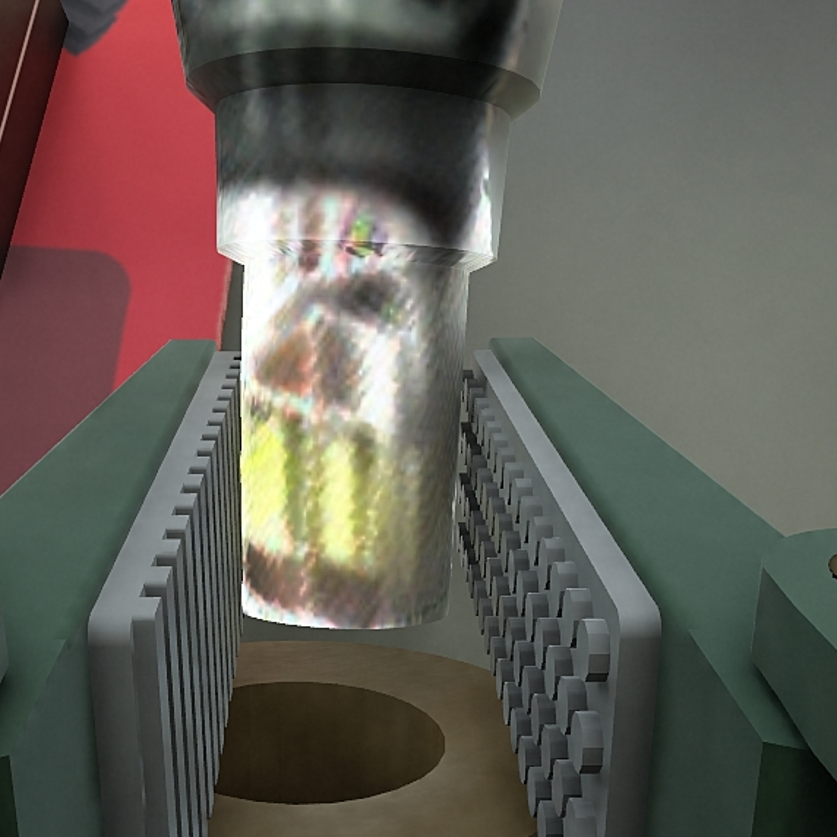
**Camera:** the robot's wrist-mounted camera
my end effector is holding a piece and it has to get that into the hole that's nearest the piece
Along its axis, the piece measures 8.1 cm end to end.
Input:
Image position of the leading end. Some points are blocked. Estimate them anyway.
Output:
[341, 609]

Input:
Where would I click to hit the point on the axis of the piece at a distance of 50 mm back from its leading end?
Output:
[362, 57]

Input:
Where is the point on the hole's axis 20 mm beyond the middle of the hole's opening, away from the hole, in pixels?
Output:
[300, 521]

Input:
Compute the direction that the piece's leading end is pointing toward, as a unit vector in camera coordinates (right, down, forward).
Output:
[-0.04, 0.99, 0.13]

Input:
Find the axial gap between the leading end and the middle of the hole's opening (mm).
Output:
9.7 mm

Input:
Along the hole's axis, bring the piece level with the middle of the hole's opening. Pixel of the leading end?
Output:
[339, 704]

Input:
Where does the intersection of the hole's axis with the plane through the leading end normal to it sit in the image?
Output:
[299, 634]

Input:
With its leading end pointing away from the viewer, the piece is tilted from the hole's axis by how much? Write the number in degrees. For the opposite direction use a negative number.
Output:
-8

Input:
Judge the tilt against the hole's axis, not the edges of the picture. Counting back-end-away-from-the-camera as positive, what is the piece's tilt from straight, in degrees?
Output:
8 degrees

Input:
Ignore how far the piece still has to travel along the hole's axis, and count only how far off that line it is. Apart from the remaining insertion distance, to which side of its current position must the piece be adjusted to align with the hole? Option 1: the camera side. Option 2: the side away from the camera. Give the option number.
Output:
1

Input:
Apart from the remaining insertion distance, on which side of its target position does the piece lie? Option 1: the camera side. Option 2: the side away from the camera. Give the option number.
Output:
2

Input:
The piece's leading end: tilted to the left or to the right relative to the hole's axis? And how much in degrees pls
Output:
Left, 1°

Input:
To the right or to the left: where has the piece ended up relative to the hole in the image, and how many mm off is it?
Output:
To the right, 3.8 mm
